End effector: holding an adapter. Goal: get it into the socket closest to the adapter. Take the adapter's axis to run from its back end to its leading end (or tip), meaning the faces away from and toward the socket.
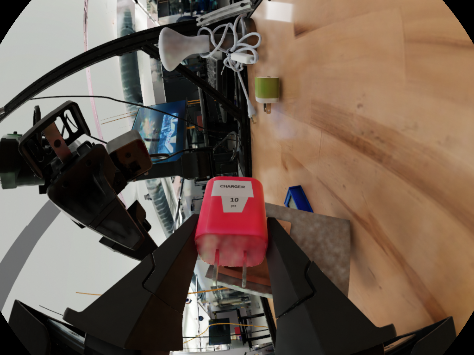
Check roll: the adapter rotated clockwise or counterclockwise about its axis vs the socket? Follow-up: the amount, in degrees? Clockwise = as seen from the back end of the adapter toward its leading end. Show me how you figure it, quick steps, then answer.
Across its leading end, its midline runs from (212, 237) to (253, 239)
Matched to the socket, that would run from (213, 233) to (253, 243)
So it's rolled about 15° counterclockwise
Answer: 15° counterclockwise
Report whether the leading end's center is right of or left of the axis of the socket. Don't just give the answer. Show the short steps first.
Leading end at (233, 238), socket at (255, 246)
Gap along the axis ≈ 10.0 mm
Pushed straight in, it lands at (233, 244)
Its miss has a component of 22.3 px left
Scale that way ≈ 1.55 px/mm
Offset = 22.3 / 1.55 = 14.4 mm
Answer: Left
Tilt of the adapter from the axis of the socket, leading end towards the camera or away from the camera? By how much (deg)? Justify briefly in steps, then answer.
If it were straight, the adapter would be seen about 22° from end-on
It's seen about 33° from end-on
Its back end leans 33 - 22 = 11° away from the camera, so its leading end points towards the camera
Answer: 11° towards
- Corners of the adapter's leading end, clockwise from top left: (216, 214), (252, 215), (254, 267), (209, 265)
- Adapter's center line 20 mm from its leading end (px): (233, 218)
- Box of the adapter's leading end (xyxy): [209, 214, 254, 267]
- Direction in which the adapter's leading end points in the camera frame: [-0.01, 0.78, 0.62]
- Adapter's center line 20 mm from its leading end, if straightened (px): (232, 224)
